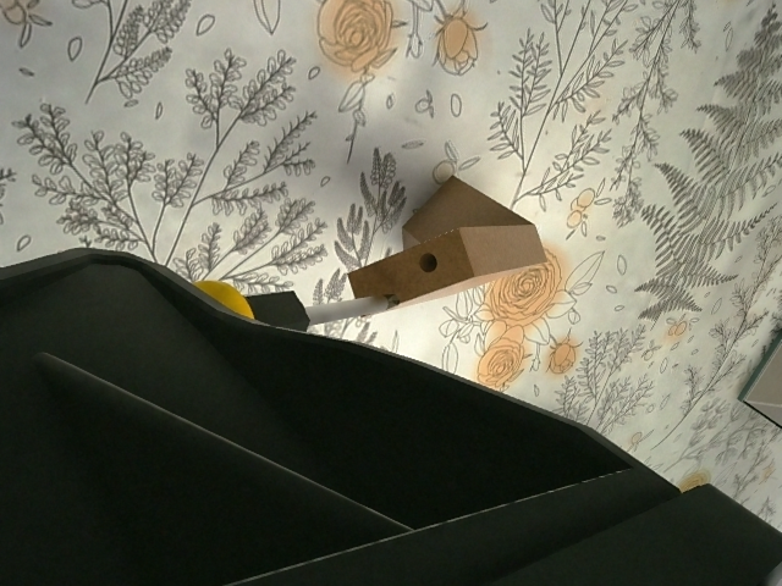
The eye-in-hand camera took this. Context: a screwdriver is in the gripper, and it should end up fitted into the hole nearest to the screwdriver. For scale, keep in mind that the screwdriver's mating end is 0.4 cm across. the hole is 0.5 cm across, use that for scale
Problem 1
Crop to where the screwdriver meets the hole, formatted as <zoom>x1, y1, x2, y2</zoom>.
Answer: <zoom>310, 240, 440, 370</zoom>
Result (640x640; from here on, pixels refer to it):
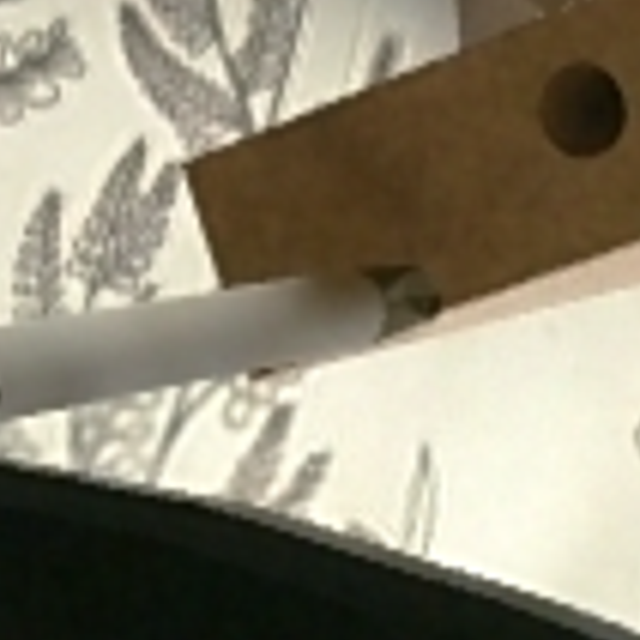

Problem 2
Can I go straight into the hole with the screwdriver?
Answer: Not yet. Move the screwdriver 8 mm up in the image and 9 mm closer to the camera. Then push it straight in.
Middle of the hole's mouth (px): (582, 110)
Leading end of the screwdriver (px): (434, 294)
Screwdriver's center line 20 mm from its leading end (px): (226, 332)
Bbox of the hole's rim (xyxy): [539, 62, 625, 159]
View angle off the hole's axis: 27°
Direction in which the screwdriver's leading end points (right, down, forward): [0.49, -0.08, 0.87]
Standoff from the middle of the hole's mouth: 3 mm
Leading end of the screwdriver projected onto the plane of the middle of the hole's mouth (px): (465, 287)
